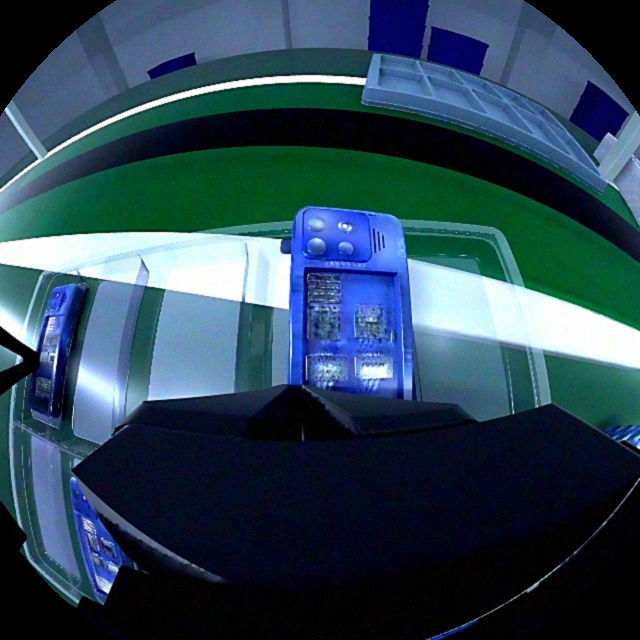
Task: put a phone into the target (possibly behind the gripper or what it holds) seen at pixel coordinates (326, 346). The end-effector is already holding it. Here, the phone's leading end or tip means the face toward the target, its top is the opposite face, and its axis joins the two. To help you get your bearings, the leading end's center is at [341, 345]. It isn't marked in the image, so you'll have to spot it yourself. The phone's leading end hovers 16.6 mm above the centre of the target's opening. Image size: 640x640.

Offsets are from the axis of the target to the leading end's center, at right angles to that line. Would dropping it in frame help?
No
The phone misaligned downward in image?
Yes
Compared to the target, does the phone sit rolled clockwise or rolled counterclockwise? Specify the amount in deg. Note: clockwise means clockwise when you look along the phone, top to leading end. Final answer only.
1.5° clockwise
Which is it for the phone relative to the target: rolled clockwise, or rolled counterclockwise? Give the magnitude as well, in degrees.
1.5° clockwise
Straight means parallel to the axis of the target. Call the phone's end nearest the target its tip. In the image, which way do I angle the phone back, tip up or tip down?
Tip down
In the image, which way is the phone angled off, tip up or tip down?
Tip up
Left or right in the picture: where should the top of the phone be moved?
Left
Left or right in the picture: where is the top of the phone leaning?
Right
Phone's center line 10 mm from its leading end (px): [346, 344]
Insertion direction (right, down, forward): [0.03, 0.37, 0.93]
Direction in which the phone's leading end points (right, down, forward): [-0.12, 0.16, 0.98]
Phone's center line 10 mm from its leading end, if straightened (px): [343, 339]
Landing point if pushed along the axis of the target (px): [340, 354]
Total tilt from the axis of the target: 14.8°
